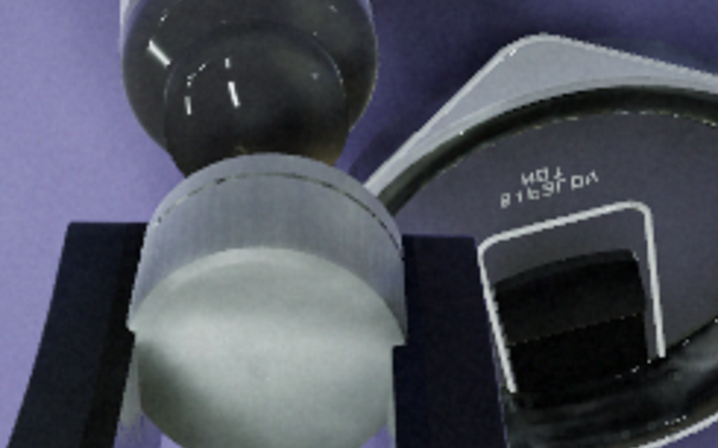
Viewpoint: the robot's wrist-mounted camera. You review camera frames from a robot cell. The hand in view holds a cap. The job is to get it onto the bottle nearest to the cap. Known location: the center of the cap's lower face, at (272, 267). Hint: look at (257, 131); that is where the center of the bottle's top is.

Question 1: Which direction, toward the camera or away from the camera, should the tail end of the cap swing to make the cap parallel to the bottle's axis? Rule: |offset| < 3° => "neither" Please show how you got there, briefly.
If it were straight, the cap would be seen about 43° from end-on
It's seen about 33° from end-on
Its tail end leans 43 - 33 = 10° toward the camera, so its leading end points away from the camera
Final answer: away
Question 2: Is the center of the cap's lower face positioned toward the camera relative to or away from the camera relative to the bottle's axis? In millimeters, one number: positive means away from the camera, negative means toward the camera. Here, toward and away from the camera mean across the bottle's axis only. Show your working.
Leading end at (272, 267), bottle at (257, 131)
Gap along the axis ≈ 12.7 mm
Pushed straight on, it lands at (260, 171)
Its miss has a component of 40.2 px away from the camera
Scale that way ≈ 8.98 px/mm
Offset = 40.2 / 8.98 = 4.5 mm
Final answer: 4.5
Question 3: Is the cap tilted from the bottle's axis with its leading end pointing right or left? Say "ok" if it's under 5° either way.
right
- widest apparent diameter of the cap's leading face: 264 px
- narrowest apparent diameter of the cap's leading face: 220 px
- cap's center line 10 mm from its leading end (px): (266, 340)
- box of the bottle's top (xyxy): [165, 54, 350, 202]
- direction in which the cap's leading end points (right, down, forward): [0.08, -0.51, 0.86]
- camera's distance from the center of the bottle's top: 11.5 cm
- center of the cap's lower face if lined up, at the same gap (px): (269, 226)
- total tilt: 12°
